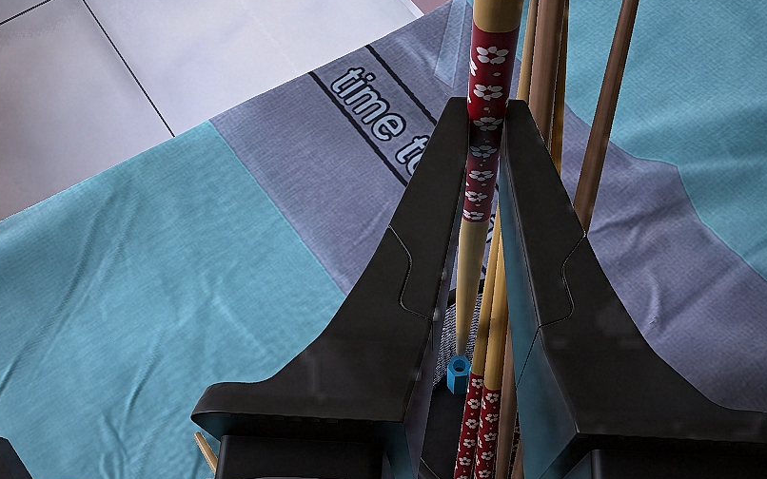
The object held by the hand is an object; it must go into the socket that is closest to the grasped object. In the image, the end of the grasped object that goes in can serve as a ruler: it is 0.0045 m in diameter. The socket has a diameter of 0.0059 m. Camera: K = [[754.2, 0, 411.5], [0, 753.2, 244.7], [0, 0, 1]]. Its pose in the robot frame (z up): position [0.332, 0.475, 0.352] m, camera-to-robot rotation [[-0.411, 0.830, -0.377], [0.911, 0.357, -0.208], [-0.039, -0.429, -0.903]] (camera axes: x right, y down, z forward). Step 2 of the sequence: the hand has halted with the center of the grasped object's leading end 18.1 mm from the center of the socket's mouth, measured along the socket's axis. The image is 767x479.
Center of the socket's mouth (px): x=459, y=365
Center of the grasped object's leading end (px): x=460, y=352
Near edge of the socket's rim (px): x=459, y=372
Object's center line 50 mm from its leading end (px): x=463, y=321
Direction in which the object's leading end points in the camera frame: [0.03, 0.37, 0.93]
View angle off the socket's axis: 16°
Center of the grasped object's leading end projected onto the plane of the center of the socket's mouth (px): x=459, y=364
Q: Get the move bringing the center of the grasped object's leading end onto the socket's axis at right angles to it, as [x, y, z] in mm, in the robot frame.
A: [0.5, 0.1, 0.0]
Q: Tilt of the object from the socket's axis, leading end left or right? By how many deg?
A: Left, 1°
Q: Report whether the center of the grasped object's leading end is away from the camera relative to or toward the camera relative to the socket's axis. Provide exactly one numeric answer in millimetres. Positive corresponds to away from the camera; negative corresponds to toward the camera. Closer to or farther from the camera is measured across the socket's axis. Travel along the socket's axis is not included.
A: +1
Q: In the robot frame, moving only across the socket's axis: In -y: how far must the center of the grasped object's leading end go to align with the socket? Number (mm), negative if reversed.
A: 0
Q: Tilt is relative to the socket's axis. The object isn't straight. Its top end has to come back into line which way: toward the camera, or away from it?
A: away
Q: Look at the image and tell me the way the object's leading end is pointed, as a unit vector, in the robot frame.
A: [-0.06, -0.03, -1.00]
